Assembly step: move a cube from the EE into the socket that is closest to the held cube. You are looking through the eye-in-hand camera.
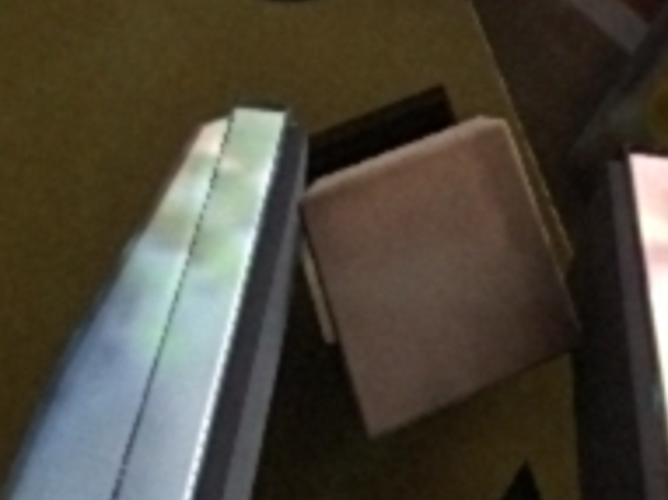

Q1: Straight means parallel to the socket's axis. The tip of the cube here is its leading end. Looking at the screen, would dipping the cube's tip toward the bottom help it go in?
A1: Yes
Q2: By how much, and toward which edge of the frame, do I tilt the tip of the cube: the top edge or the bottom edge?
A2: 9° toward the bottom edge
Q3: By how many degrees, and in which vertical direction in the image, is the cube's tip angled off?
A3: 9° up
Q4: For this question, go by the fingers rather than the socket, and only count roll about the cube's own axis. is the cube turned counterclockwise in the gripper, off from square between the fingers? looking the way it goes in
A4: yes
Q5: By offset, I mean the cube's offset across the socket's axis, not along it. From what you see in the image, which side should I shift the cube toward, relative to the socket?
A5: The left
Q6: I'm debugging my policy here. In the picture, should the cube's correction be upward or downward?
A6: Upward
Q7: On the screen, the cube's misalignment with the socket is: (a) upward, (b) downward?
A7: (b) downward
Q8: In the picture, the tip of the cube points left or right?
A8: left
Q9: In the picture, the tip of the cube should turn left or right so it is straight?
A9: right
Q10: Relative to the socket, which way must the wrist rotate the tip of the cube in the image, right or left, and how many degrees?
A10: Right, 4 degrees
